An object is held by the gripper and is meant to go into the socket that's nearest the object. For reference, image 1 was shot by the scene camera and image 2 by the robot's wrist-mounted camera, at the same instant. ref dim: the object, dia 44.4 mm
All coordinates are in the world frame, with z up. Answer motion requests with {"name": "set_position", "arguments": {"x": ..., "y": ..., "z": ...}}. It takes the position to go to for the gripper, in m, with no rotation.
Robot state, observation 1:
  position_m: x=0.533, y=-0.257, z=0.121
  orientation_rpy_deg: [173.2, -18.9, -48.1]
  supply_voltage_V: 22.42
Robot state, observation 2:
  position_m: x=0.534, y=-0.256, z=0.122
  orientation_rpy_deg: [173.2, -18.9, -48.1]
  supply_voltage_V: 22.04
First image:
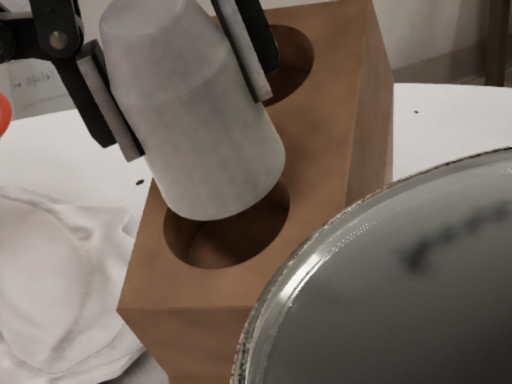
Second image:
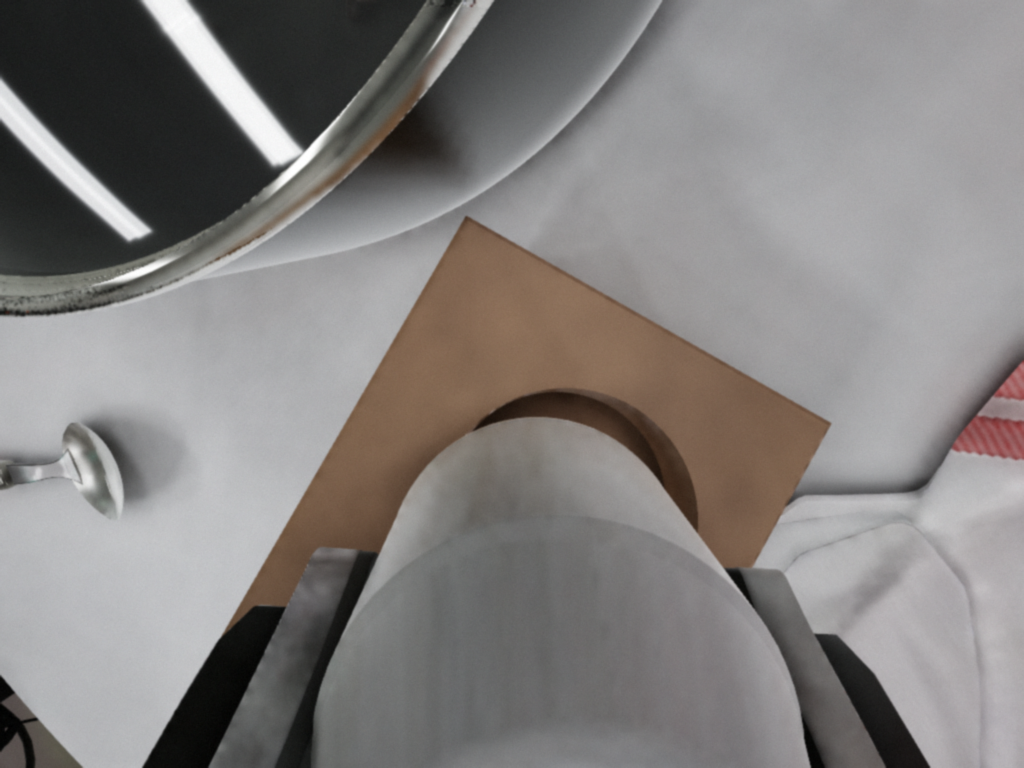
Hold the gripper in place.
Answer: {"name": "set_position", "arguments": {"x": 0.534, "y": -0.256, "z": 0.122}}
